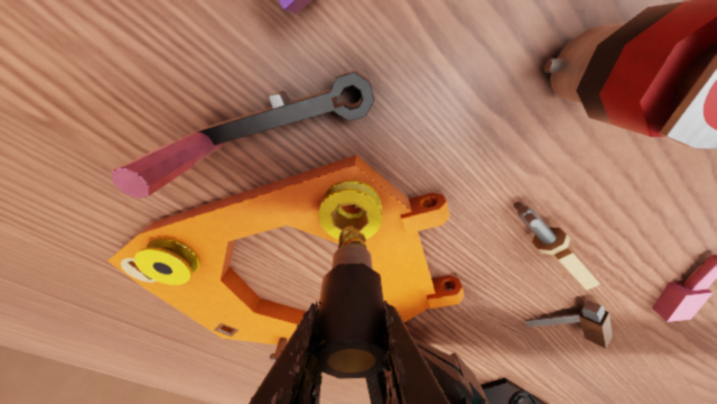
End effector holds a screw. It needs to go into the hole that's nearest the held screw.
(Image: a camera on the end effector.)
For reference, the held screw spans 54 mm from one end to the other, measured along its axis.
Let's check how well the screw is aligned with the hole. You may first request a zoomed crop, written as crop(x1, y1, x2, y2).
crop(280, 160, 470, 350)
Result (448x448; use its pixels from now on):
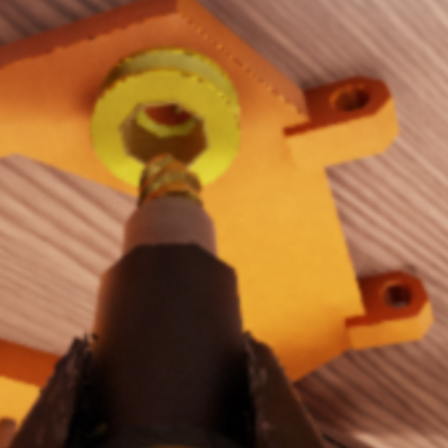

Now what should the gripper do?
Swing the screw's back end 3° to the left and 2° further from the camera, pivoting on its leading end. Move the screw 0.0019 m to the left and 0.0024 m further from the camera. Then guide it straight in.

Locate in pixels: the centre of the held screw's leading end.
(170,174)

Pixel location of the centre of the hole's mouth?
(164,138)

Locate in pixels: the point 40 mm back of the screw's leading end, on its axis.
(169,364)

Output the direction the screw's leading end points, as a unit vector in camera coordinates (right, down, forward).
[-0.02, -0.52, 0.85]

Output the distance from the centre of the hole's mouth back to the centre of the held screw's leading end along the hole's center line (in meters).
0.0145 m

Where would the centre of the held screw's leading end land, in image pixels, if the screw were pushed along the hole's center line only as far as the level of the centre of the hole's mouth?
(174,130)
